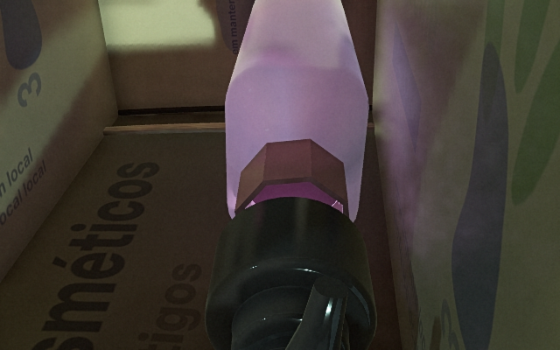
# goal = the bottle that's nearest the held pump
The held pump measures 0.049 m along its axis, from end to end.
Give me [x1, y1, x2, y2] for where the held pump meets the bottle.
[120, 50, 420, 350]
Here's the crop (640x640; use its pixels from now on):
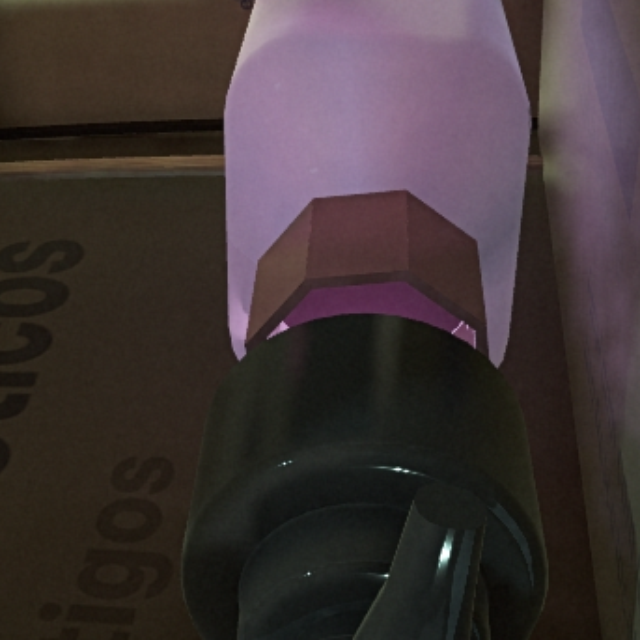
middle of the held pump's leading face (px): (364, 449)
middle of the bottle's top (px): (369, 377)
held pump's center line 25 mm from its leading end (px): (363, 617)
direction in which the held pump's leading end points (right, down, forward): [0.02, -0.51, 0.86]
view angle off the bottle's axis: 35 degrees
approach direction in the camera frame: [0.02, -0.51, 0.86]
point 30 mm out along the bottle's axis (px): (367, 558)
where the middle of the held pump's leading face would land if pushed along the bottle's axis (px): (365, 389)
